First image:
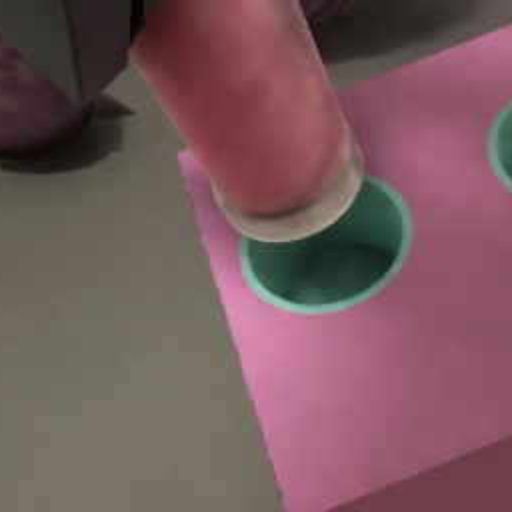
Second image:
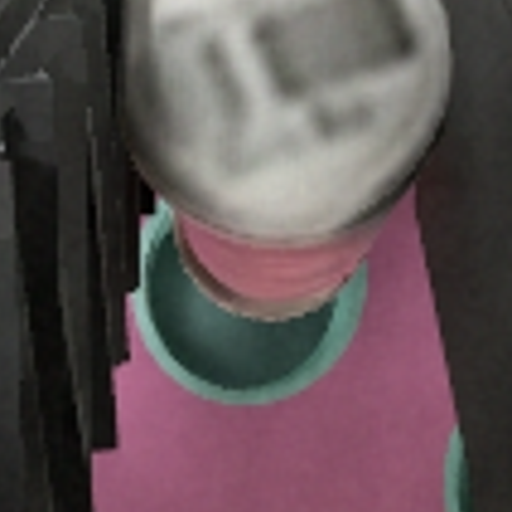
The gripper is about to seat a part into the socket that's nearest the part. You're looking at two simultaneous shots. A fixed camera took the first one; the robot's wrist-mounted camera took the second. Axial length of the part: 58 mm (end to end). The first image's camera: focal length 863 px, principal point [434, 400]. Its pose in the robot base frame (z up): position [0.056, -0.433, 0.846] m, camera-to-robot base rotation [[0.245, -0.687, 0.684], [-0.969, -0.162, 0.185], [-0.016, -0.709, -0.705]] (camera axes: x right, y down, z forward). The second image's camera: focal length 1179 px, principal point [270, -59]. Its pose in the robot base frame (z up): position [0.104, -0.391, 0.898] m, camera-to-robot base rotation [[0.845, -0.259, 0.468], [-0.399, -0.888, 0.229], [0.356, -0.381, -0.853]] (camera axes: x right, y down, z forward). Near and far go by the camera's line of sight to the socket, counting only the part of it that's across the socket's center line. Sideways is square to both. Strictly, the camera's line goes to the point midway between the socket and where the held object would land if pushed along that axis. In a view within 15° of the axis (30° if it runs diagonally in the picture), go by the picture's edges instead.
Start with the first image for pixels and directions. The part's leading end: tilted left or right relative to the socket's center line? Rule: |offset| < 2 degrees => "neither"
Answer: right

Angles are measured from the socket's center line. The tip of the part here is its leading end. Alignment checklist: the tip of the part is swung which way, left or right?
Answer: right

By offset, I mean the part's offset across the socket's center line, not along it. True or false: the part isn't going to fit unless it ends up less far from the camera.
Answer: True

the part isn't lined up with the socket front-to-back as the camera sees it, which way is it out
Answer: back, away from the camera

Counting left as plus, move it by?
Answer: -1.2 mm

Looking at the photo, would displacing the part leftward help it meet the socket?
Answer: No
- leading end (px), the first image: [293, 183]
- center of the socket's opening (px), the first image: [324, 238]
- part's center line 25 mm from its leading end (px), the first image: [216, 35]
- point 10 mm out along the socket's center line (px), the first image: [305, 189]
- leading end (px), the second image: [273, 212]
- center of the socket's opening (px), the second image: [249, 275]
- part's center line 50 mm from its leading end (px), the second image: [282, 88]
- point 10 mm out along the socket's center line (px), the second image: [254, 267]
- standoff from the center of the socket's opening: 6.0 mm
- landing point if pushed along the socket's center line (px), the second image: [270, 219]
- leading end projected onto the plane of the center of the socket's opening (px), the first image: [305, 211]

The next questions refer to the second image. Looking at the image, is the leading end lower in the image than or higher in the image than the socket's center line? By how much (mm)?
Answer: higher, 5.8 mm

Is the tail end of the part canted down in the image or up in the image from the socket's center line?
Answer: up

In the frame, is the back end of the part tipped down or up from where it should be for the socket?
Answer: up
